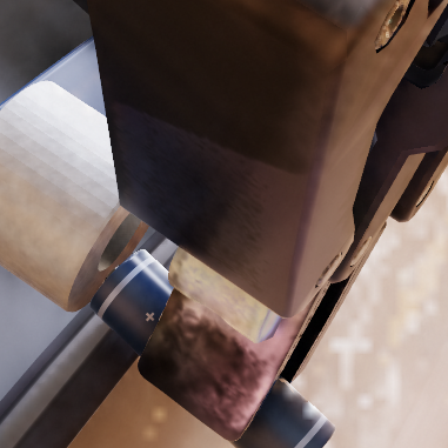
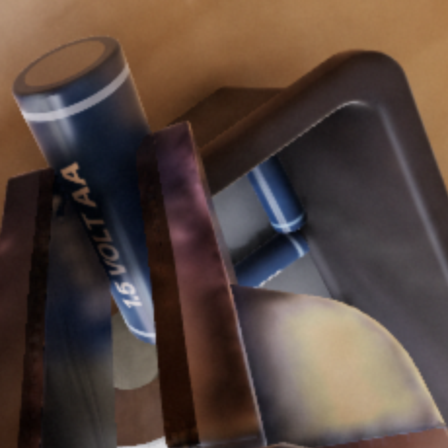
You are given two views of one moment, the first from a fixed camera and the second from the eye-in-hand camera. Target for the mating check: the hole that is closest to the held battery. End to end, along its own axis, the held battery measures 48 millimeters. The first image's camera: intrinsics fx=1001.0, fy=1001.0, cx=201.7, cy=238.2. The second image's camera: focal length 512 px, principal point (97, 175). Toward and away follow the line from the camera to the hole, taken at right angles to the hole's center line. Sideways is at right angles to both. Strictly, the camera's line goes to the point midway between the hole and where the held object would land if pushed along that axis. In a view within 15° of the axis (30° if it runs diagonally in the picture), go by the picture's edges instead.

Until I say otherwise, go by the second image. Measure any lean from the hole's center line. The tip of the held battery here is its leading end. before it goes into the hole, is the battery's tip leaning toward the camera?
yes

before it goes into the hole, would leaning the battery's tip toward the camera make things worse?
yes

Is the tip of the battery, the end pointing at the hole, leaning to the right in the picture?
No

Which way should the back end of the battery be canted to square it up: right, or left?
It should be canted left.

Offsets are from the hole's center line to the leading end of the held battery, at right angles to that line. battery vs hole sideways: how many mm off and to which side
8.2 mm, right

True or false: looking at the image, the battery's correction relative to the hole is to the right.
False
